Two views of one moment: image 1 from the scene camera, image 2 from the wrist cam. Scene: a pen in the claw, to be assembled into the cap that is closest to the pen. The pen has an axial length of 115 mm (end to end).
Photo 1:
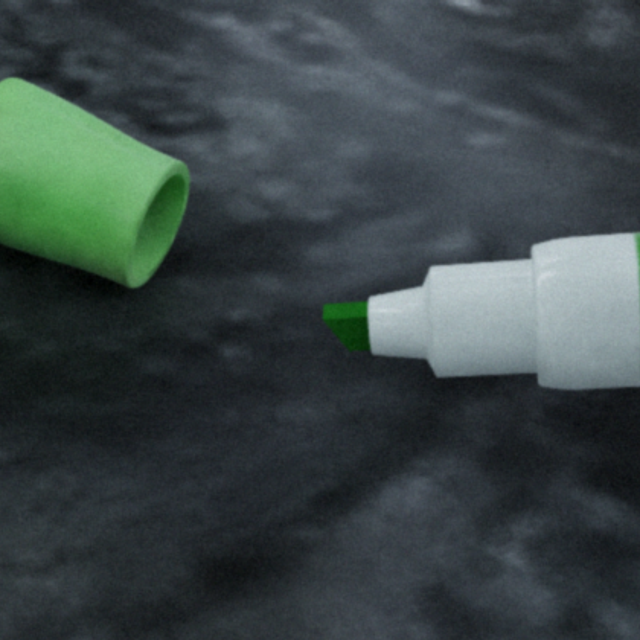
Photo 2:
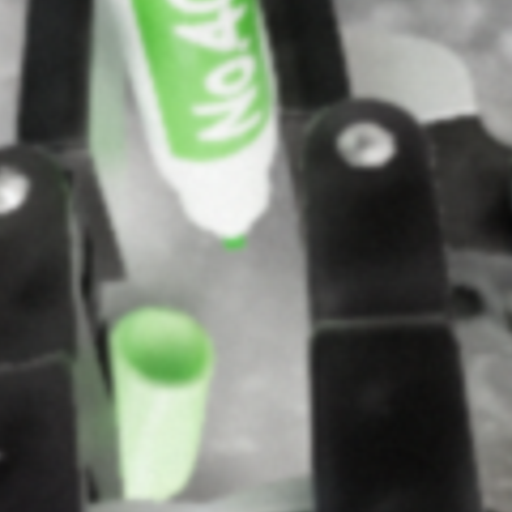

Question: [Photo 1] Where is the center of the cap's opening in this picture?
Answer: x=159, y=226

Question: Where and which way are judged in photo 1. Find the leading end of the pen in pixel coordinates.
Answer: x=324, y=321

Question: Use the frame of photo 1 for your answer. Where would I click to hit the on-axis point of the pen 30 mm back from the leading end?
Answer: x=598, y=305

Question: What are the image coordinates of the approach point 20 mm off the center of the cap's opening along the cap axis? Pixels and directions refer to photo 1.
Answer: x=315, y=293

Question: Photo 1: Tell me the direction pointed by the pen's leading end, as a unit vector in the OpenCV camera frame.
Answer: [-0.99, 0.05, 0.10]

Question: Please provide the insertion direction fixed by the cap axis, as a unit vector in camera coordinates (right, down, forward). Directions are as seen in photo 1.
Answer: [-0.90, -0.40, 0.17]

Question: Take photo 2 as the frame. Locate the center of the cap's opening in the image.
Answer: x=164, y=346

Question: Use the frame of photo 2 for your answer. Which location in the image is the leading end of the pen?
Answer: x=234, y=239

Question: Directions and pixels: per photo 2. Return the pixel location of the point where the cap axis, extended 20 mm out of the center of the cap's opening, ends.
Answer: x=193, y=246

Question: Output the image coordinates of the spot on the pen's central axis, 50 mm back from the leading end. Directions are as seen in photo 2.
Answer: x=191, y=37

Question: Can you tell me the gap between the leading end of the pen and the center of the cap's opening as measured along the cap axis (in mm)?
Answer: 23.2 mm

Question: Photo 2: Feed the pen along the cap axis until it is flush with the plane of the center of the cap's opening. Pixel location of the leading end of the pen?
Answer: x=199, y=356

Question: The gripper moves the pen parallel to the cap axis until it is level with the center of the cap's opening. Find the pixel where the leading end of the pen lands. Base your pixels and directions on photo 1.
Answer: x=138, y=241

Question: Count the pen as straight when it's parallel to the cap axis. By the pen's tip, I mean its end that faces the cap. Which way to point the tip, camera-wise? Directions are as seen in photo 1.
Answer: Away from the camera.

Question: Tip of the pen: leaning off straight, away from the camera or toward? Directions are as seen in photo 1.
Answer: Toward

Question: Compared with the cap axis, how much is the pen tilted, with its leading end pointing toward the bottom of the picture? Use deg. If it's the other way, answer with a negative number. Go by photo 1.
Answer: 27

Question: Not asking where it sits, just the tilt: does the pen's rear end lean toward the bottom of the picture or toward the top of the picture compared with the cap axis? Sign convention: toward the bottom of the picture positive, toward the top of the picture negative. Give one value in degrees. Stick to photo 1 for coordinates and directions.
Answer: -27

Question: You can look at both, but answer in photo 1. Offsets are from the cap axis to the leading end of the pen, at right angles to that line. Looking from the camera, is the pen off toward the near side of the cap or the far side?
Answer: Near side

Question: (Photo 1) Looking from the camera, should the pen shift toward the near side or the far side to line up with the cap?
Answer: Far side

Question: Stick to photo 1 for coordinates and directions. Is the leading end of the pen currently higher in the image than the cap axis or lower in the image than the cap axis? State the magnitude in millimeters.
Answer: Lower, 2.5 mm
